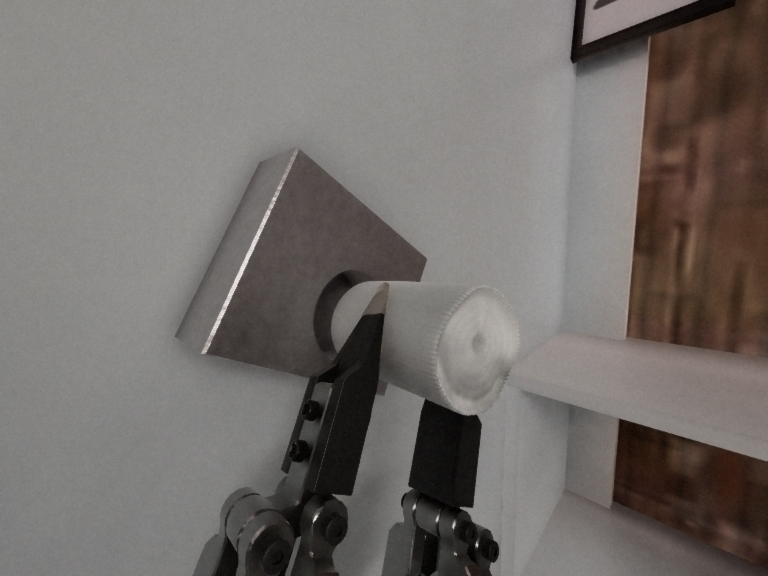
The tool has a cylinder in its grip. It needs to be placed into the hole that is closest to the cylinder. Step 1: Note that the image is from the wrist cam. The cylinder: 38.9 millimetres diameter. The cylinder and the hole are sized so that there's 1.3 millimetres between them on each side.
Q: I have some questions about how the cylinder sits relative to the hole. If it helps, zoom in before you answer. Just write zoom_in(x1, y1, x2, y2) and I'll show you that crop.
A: zoom_in(240, 150, 600, 510)
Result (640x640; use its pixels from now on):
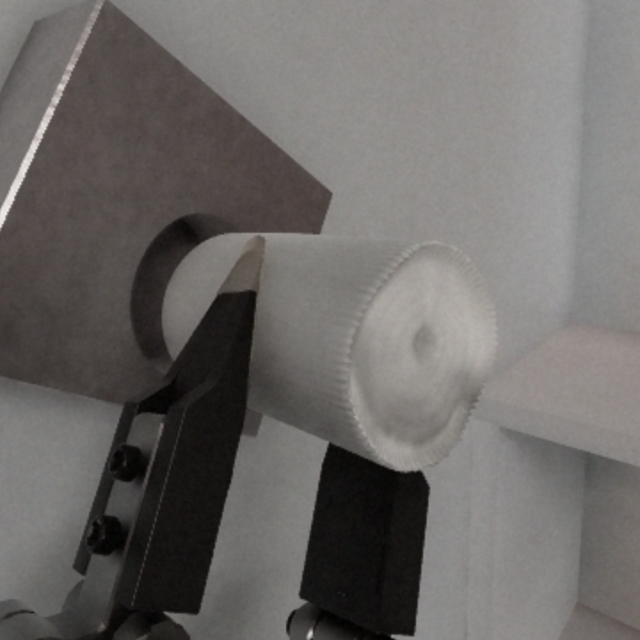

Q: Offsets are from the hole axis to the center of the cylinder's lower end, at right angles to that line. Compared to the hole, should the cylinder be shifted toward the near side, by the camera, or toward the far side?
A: Toward the near side, 5.8 mm.

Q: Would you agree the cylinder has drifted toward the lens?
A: No

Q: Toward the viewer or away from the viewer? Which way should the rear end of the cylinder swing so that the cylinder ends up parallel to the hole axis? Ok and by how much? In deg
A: 13.0° away

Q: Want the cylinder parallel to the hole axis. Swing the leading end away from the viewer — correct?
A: no

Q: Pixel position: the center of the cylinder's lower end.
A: (227,309)

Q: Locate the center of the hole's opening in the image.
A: (199,295)

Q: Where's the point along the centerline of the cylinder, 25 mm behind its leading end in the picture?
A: (287,323)

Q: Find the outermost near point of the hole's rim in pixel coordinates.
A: (131,280)

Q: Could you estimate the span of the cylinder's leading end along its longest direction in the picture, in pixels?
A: 151

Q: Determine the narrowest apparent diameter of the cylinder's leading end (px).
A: 125

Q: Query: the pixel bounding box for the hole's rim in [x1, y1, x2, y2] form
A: [130, 213, 255, 377]

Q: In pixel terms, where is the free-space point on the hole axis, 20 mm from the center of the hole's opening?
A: (257,307)

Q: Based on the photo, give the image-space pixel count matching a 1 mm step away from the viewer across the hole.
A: 3.0

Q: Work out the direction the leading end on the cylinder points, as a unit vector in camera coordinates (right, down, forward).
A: [-0.56, -0.02, 0.83]

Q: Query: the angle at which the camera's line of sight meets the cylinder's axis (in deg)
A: 32.1

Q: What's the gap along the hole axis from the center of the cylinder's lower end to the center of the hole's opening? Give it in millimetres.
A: 5.0 mm

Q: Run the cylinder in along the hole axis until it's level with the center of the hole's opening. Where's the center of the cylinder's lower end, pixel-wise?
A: (214,306)
